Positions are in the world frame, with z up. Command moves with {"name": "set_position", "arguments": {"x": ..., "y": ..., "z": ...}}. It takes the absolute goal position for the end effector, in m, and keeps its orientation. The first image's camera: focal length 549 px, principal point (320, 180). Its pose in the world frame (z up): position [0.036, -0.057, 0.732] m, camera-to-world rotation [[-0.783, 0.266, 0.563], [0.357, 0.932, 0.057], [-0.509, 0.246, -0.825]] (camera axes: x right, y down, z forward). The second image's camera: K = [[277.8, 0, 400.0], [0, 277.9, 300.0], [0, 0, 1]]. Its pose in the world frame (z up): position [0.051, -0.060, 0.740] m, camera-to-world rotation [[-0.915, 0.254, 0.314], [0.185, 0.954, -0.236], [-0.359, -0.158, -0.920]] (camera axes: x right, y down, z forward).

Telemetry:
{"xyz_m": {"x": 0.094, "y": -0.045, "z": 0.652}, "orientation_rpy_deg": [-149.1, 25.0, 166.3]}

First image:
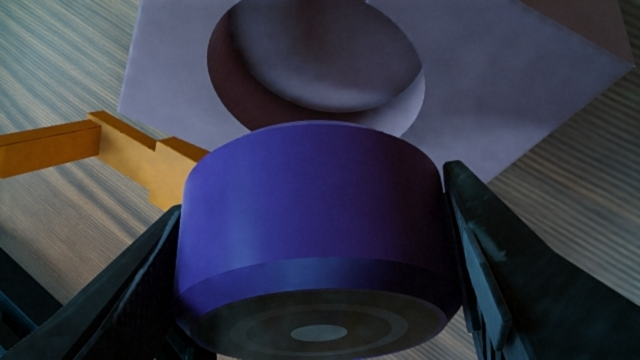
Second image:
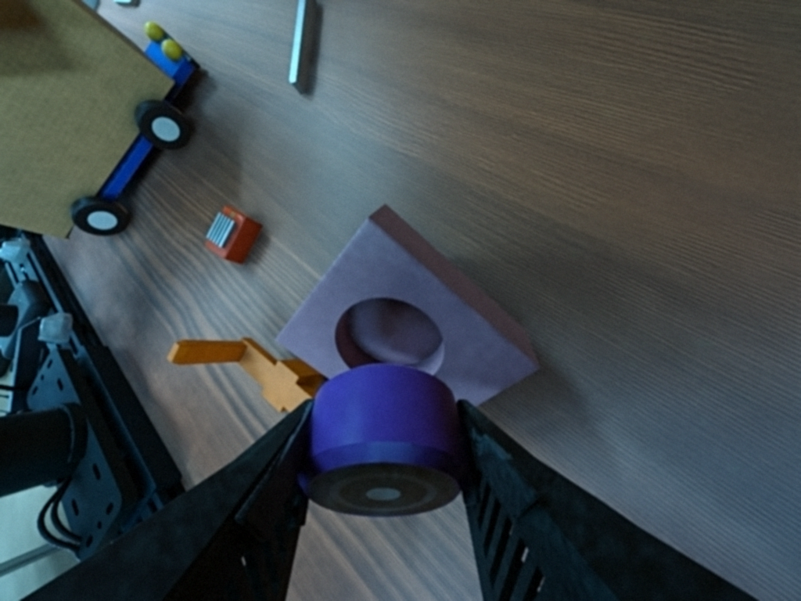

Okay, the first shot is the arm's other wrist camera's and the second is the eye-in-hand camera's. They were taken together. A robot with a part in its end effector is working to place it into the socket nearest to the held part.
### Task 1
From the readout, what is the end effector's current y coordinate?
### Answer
-0.045
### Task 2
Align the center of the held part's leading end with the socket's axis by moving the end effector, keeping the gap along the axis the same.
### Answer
{"name": "set_position", "arguments": {"x": 0.099, "y": -0.047, "z": 0.653}}
